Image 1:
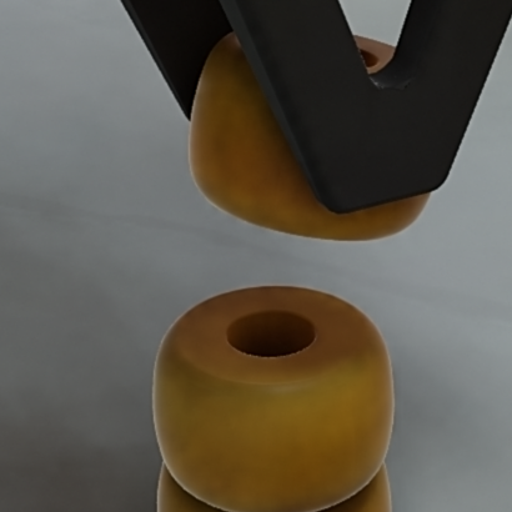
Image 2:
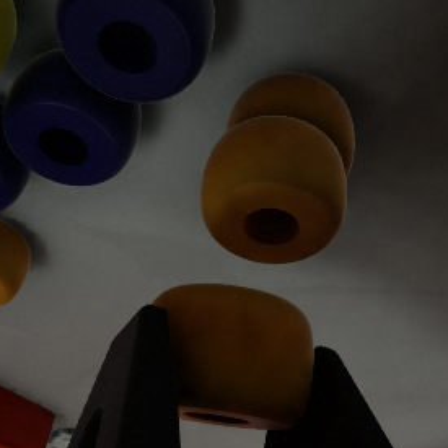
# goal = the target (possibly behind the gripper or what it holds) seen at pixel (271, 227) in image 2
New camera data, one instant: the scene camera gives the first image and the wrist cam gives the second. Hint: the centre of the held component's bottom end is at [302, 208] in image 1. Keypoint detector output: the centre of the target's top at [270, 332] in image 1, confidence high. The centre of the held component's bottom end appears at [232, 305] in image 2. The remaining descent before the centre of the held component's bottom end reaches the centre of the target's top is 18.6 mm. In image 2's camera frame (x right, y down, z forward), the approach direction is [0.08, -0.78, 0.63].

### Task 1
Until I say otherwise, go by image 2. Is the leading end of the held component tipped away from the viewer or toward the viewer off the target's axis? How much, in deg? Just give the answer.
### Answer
toward, 17°
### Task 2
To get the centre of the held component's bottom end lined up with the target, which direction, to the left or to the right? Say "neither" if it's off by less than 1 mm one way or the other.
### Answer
right
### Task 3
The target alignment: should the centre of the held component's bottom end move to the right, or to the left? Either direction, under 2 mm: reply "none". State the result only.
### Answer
right
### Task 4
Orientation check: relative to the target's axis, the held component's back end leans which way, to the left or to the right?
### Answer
left
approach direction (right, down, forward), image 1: [0.05, 0.85, 0.53]
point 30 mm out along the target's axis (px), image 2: [260, 371]
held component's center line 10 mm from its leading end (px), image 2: [224, 364]
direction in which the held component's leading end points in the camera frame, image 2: [0.13, -0.92, 0.38]
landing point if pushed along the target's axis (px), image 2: [241, 223]
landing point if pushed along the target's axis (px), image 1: [306, 348]
